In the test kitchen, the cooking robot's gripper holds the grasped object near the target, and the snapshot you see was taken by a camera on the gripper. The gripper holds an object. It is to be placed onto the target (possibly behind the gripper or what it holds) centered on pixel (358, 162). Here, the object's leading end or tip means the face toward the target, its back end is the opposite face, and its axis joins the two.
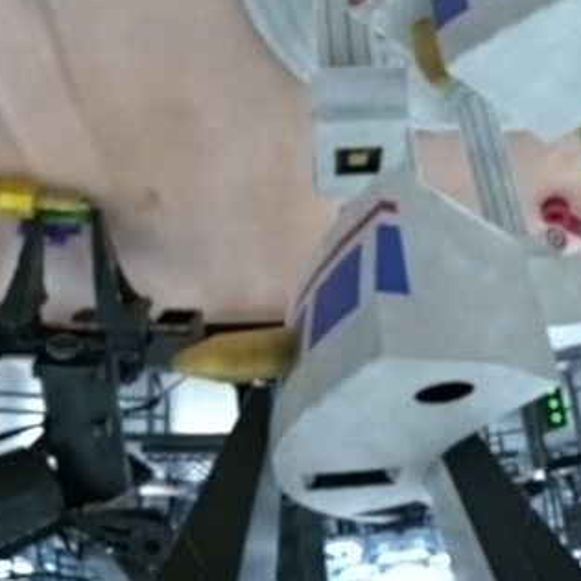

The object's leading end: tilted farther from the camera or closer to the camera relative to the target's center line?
farther
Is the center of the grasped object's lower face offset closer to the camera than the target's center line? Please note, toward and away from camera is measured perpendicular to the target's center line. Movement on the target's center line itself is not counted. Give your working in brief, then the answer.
Leading end at (378, 351), target at (358, 162)
Gap along the axis ≈ 48.6 mm
Pushed straight on, it lands at (358, 166)
Its miss has a component of 4.5 px farther from the camera
Scale that way ≈ 2.32 px/mm
Offset = 4.5 / 2.32 = 1.9 mm
Answer: no
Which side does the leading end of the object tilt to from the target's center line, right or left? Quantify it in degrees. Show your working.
Leading end at (378, 351)
20 mm back along its center line: (389, 440)
If it were straight, that would be at (390, 443)
The difference has a component of 0.4 px left
At about 4.99 px/mm, that's 0.4 / 4.99 = 0.1 mm
Its back end leans asin(0.1 / 20) = 0° that way
Answer: 0°
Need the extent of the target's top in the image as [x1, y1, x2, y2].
[310, 117, 409, 199]
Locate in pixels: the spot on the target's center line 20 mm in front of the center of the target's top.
(365, 231)
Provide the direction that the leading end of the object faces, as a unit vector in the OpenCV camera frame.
[-0.12, -0.78, 0.62]
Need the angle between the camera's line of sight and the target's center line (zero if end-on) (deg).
54°
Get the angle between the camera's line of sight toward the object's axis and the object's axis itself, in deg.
64°
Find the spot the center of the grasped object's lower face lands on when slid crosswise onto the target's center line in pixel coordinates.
(379, 349)
